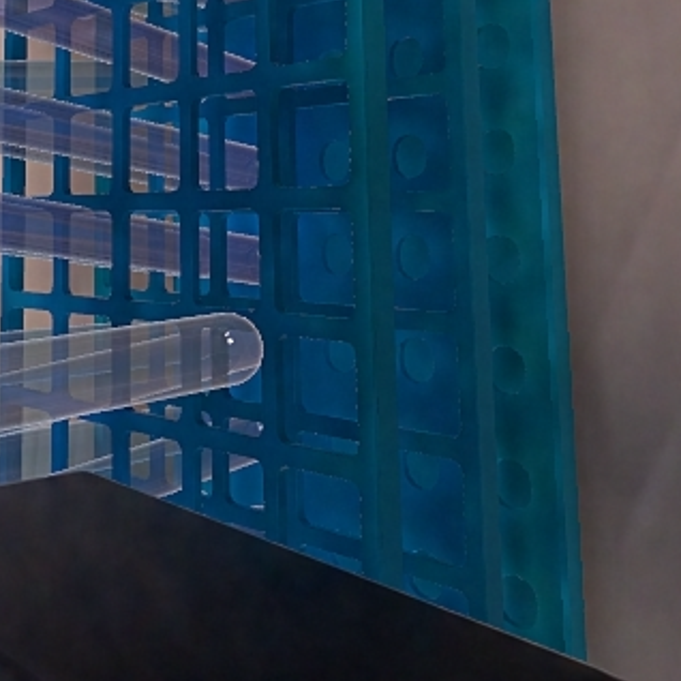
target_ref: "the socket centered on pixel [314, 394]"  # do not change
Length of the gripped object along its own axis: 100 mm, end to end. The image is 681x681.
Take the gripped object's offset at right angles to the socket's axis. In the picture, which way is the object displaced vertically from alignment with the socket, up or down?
Up
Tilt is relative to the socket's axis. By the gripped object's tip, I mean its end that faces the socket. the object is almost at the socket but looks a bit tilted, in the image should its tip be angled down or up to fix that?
its tip should be angled down.
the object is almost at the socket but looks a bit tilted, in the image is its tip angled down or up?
its tip is angled up.
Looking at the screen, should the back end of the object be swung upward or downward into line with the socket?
upward
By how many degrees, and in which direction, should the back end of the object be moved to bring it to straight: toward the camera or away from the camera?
3.1°, toward the camera
